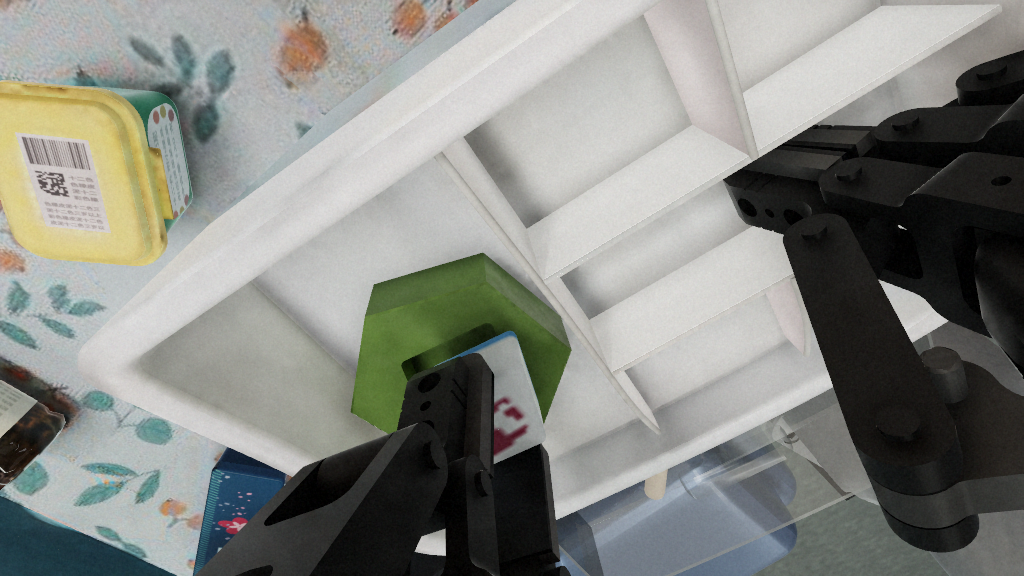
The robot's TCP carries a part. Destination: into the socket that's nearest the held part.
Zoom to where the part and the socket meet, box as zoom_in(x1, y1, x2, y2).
zoom_in(360, 240, 650, 530)
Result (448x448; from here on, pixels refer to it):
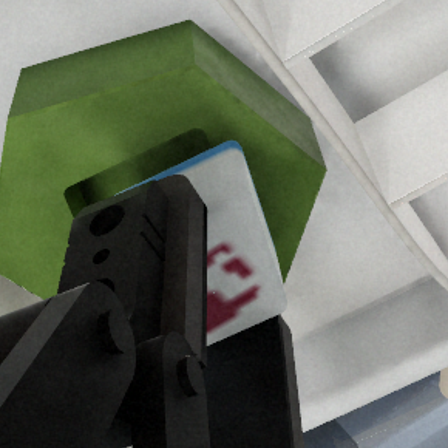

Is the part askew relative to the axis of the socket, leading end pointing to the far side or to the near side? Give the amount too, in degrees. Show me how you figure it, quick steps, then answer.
Leading end at (189, 224)
10 mm back along its center line: (193, 256)
If it were straight, that would be at (192, 257)
The difference has a component of 0.4 px to the near side
At about 3.93 px/mm, that's 0.4 / 3.93 = 0.1 mm
Its back end leans asin(0.1 / 10) = 1° that way, so its leading end points to the far side
Answer: 1 degree to the far side

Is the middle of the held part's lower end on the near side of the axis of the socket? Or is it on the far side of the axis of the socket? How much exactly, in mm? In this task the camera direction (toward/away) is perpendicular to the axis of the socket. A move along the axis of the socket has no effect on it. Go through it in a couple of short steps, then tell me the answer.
Leading end at (189, 224), socket at (154, 220)
Gap along the axis ≈ 1.4 mm
Pushed straight in, it lands at (189, 219)
Its miss has a component of 1.4 px to the far side
Scale that way ≈ 3.81 px/mm
Offset = 1.4 / 3.81 = 0.4 mm
Answer: 0.4 mm to the far side
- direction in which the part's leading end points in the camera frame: [-0.11, -0.48, 0.87]
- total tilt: 1 degree
